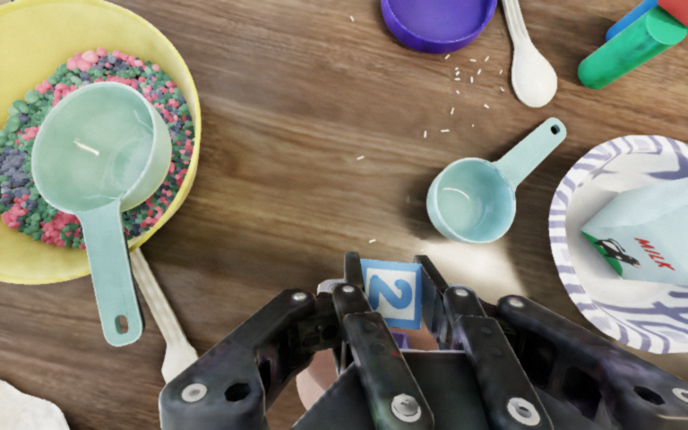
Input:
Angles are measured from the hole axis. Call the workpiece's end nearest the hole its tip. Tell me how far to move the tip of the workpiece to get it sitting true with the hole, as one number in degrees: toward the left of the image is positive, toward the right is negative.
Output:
8°

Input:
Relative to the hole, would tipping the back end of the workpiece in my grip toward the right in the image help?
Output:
Yes

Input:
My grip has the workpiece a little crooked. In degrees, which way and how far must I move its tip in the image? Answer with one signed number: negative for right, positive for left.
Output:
8°

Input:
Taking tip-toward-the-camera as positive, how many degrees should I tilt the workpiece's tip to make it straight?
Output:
-27 degrees

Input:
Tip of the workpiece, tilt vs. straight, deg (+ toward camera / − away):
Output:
27°

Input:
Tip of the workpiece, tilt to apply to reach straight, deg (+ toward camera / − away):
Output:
-27°
